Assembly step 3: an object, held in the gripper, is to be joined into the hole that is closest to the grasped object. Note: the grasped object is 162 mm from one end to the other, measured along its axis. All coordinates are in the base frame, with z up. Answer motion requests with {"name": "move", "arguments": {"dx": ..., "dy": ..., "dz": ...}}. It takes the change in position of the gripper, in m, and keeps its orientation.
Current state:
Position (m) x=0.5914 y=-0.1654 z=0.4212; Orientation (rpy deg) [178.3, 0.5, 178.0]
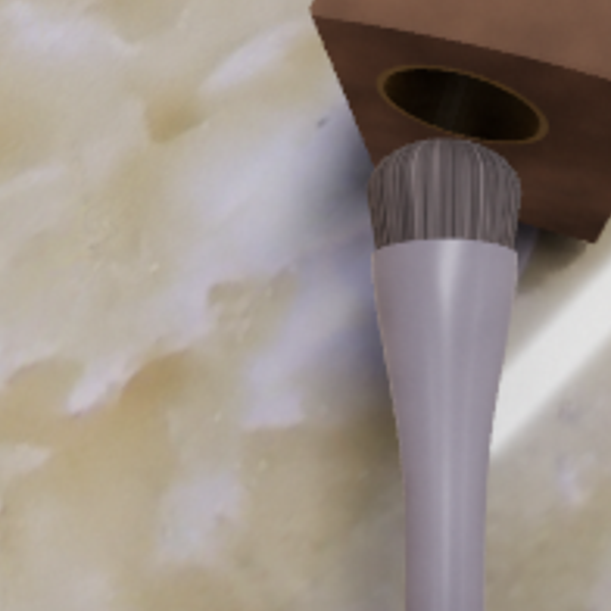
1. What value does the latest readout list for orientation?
[178.3, 0.5, 178.0]

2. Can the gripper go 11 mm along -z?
{"name": "move", "arguments": {"dx": 0.0000, "dy": 0.0000, "dz": -0.0110}}
